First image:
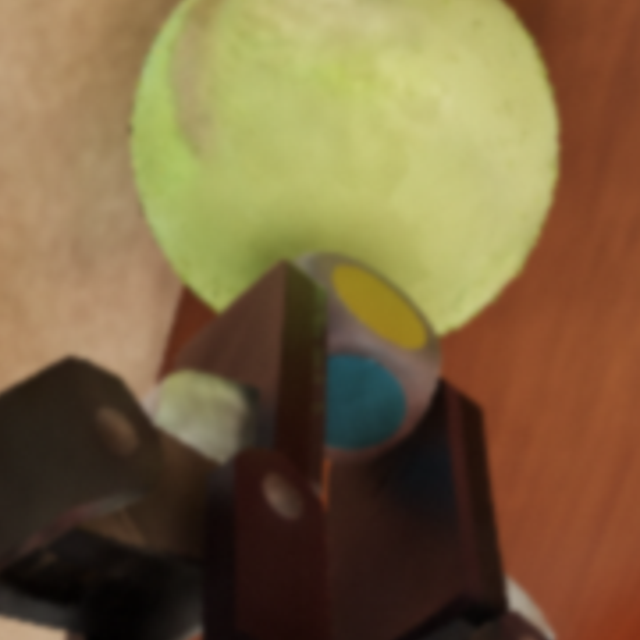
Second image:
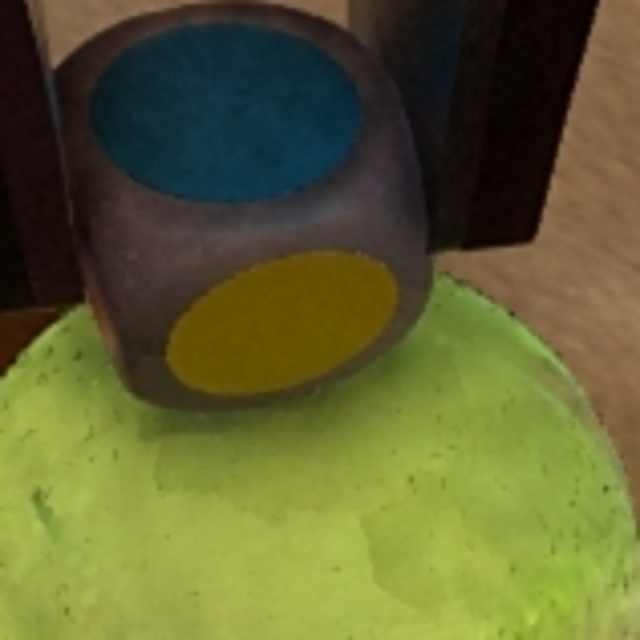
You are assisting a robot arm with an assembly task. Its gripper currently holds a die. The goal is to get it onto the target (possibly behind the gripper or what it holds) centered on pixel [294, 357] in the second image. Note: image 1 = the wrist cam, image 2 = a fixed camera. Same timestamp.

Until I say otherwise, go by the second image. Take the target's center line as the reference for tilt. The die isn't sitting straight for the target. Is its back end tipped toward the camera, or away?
Toward

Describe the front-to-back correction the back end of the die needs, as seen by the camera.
Leaning away from the camera

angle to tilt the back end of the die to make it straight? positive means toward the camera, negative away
-8°

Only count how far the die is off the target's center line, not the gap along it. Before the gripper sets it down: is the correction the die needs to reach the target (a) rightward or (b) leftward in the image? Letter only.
a

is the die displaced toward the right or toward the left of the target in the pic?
toward the left

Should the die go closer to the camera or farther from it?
Closer

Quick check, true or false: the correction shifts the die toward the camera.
True

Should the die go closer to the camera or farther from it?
Closer
